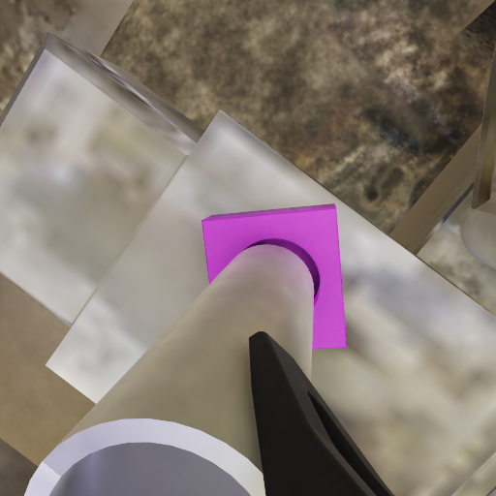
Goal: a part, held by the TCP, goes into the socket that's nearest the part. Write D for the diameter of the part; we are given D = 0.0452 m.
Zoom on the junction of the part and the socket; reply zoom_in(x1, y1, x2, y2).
zoom_in(130, 206, 420, 496)
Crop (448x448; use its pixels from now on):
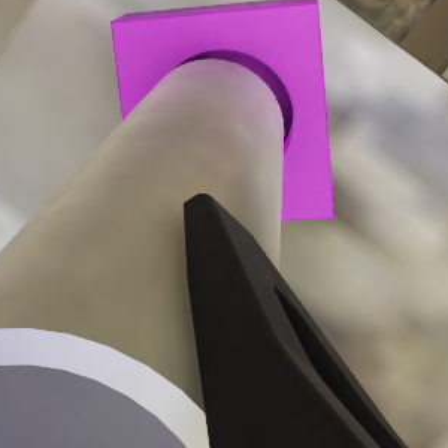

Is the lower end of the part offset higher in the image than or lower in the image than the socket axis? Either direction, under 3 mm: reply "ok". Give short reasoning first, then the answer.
Leading end at (212, 129), socket at (222, 119)
Gap along the axis ≈ 8.8 mm
Pushed straight in, it lands at (214, 122)
Its miss has a component of 3.9 px down in the image
Scale that way ≈ 2.96 px/mm
Offset = 3.9 / 2.96 = 1.3 mm
Answer: ok

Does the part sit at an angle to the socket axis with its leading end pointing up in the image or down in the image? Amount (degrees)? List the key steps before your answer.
Leading end at (212, 129)
50 mm back along its center line: (191, 178)
If it were straight, that would be at (193, 179)
The difference has a component of 1.3 px up in the image
At about 3.81 px/mm, that's 1.3 / 3.81 = 0.3 mm
Its back end leans asin(0.3 / 50) = 0° that way
Answer: 0°

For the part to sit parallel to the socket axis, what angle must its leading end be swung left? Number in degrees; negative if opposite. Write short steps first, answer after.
Leading end at (212, 129)
50 mm back along its center line: (191, 178)
If it were straight, that would be at (193, 179)
The difference has a component of 1.4 px left
At about 3.93 px/mm, that's 1.4 / 3.93 = 0.4 mm
Its back end leans asin(0.4 / 50) = 0° that way
Answer: 0
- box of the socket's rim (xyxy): [154, 49, 293, 186]
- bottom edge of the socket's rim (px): (222, 186)
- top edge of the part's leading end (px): (212, 58)
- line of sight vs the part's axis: 15°
